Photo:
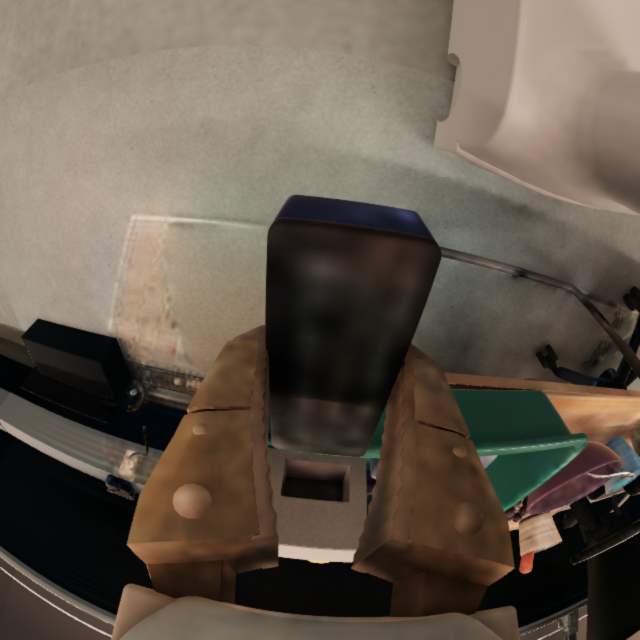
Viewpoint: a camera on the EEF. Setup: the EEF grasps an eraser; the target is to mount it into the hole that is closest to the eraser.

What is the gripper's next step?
Shift the eraser 4.5 mm right and 1.7 mm away from the camera. Then slide it straight in.
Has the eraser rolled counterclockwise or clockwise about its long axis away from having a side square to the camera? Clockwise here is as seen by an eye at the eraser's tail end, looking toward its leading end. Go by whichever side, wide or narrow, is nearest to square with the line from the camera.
Counterclockwise
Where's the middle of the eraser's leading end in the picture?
[319, 430]
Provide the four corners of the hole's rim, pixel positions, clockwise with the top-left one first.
[285, 458], [350, 465], [349, 502], [280, 495]
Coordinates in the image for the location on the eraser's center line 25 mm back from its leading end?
[324, 404]
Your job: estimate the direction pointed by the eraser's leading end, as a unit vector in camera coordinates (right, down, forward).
[-0.10, 0.78, 0.61]
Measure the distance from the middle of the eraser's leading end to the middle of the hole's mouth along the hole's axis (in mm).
75.7 mm
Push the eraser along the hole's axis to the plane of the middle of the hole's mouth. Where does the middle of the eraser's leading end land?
[310, 481]
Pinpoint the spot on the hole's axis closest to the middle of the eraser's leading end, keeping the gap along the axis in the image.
[328, 429]
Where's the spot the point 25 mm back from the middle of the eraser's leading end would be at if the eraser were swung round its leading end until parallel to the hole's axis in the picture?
[324, 404]
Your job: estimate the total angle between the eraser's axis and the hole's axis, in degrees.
0°
